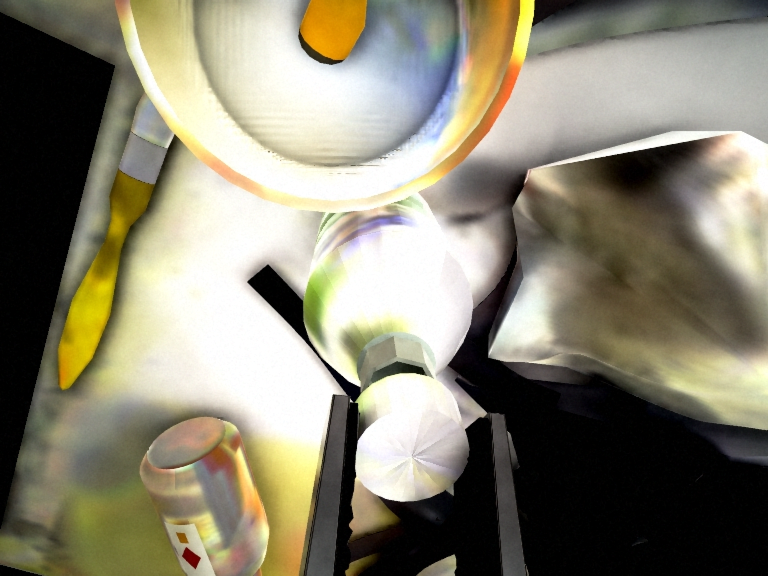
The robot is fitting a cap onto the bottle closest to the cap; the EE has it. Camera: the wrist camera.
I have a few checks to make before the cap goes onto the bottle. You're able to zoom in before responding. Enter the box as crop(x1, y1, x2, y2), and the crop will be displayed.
crop(280, 240, 500, 460)
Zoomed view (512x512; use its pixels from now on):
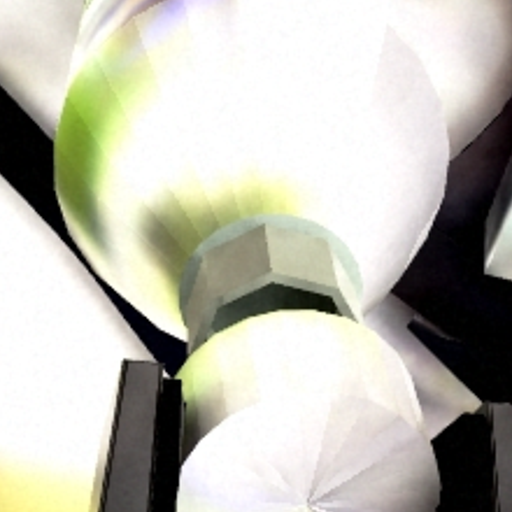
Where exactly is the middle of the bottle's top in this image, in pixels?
(277, 350)
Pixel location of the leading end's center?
(287, 406)
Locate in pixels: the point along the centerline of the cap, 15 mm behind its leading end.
(305, 495)
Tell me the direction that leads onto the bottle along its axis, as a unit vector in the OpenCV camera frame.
[-0.04, -0.39, 0.92]
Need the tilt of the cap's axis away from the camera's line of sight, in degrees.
38 deg
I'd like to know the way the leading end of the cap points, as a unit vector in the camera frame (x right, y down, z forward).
[-0.09, -0.39, 0.92]
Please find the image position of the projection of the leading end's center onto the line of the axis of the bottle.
(288, 438)
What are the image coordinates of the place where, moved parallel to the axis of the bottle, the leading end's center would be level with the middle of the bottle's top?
(276, 321)
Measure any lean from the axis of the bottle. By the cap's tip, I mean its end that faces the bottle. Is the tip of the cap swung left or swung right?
It's swung left.
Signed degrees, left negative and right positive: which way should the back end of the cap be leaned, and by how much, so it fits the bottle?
-3°
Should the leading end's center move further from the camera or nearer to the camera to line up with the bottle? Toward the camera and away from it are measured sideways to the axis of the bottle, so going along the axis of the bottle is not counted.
further
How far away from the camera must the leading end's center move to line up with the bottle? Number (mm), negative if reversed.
4.5
